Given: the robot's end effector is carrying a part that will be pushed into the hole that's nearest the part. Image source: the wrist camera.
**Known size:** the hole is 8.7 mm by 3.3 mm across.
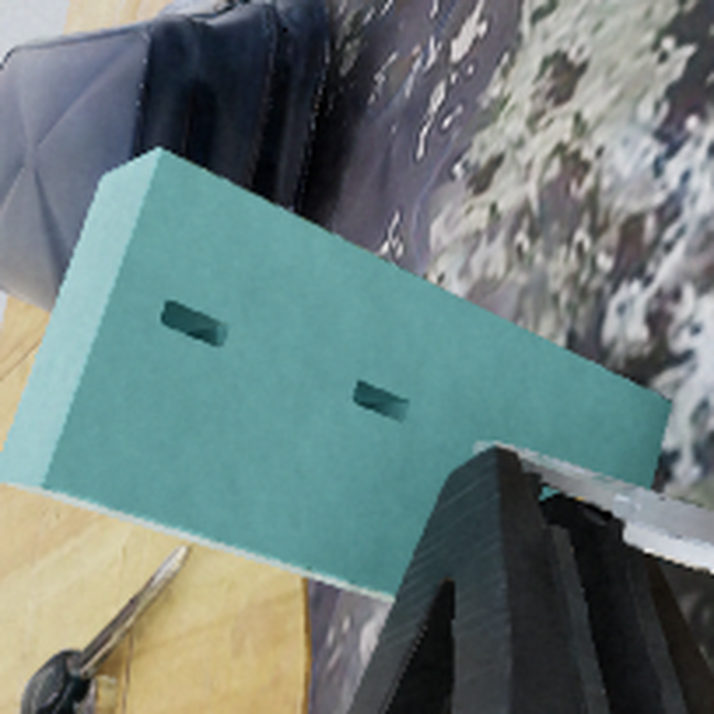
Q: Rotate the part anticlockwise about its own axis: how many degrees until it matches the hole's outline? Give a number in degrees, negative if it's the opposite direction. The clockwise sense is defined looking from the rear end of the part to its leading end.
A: -12

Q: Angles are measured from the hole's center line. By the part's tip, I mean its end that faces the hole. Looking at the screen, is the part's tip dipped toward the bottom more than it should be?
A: No

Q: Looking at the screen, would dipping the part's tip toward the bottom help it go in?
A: Yes

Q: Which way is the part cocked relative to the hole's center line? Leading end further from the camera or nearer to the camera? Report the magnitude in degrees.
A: further, 6°

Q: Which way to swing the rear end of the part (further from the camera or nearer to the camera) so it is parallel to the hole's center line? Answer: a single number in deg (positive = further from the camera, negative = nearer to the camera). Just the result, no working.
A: 6

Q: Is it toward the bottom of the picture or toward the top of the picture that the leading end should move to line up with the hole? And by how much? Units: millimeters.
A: up, 5.7 mm

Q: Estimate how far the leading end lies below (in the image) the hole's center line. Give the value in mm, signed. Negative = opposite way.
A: 5.7

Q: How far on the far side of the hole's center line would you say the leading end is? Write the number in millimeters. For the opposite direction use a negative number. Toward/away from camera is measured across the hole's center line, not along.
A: -0.5

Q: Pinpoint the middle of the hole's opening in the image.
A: [381, 401]

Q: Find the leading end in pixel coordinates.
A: [482, 446]

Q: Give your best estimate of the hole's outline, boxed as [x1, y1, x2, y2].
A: [351, 379, 410, 423]

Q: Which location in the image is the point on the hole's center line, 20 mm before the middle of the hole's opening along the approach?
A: [464, 399]

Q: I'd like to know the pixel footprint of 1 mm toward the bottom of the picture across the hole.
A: 7.3

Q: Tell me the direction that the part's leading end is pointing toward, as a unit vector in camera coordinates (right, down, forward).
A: [-0.48, -0.15, 0.86]

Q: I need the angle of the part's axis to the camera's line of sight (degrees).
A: 31°

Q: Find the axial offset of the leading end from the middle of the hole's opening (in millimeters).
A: 24.4 mm

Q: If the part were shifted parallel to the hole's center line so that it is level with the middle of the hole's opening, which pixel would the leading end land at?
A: [378, 443]
